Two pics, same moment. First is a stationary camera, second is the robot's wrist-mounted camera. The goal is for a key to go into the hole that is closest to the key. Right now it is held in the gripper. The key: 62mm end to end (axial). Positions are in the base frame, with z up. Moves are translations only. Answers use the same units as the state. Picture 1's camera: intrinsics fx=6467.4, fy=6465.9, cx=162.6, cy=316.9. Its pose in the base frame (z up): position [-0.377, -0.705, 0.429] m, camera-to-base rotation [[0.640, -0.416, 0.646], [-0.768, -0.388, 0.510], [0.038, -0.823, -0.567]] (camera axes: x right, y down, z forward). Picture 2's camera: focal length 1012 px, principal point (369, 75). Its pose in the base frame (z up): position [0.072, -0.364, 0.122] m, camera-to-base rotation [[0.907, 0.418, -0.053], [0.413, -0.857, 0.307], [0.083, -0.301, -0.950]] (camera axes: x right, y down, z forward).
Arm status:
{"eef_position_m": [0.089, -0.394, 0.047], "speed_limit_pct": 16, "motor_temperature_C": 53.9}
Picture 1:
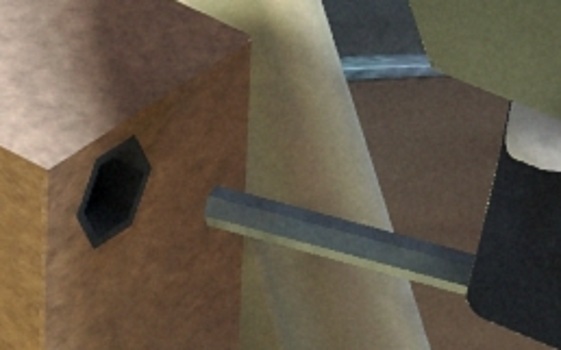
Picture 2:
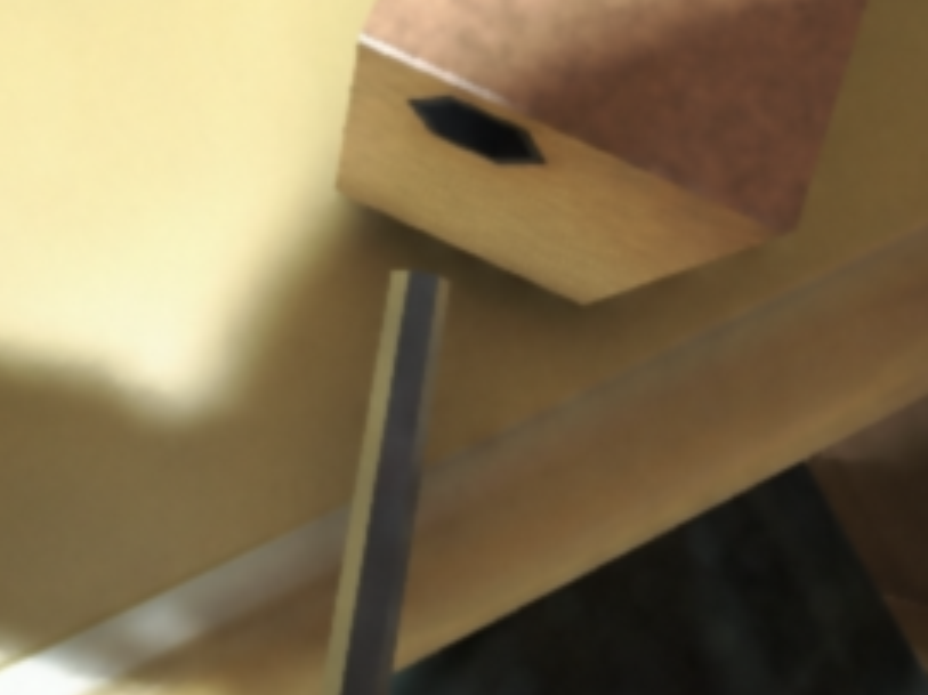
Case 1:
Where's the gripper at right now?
[0.089, -0.394, 0.047]
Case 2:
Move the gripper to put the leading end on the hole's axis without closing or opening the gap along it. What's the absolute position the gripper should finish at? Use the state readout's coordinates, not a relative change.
[0.089, -0.394, 0.043]
